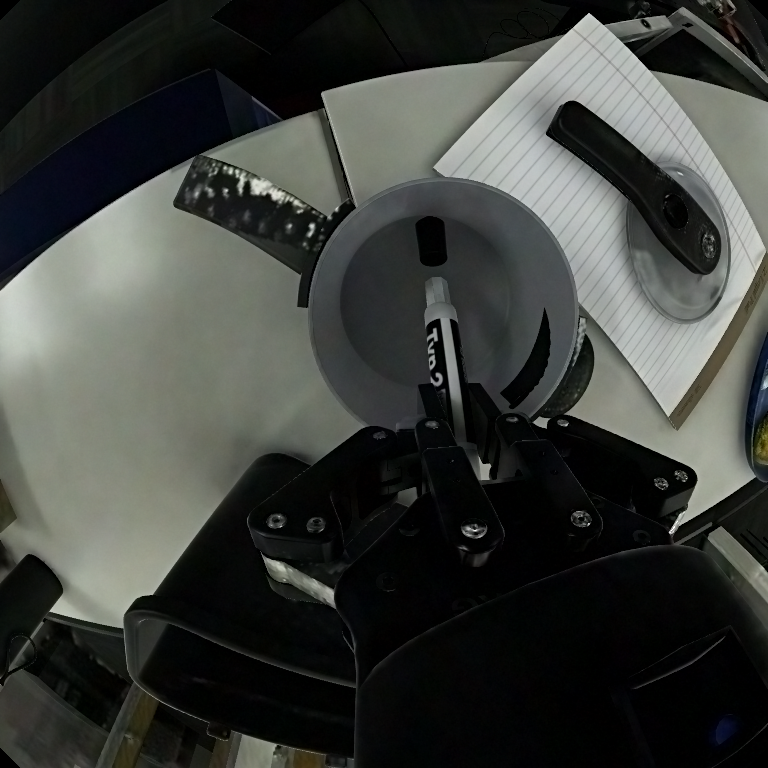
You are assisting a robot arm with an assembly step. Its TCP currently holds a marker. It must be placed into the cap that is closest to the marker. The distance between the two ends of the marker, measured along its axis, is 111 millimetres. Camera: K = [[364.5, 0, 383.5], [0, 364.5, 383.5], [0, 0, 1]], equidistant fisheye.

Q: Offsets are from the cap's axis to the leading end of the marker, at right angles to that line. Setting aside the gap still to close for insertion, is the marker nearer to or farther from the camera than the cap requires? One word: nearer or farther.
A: farther

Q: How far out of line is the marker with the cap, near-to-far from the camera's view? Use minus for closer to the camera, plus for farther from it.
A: +4 mm

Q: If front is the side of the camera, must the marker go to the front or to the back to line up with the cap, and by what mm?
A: To the front, 4 mm.

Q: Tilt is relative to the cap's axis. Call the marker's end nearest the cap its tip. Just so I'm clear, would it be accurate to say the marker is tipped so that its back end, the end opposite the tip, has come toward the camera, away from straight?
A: Yes

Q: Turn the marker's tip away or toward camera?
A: toward

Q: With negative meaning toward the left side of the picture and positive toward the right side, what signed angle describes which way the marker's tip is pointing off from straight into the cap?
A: -2°

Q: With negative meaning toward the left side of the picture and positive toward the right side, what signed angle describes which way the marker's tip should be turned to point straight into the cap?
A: +2°
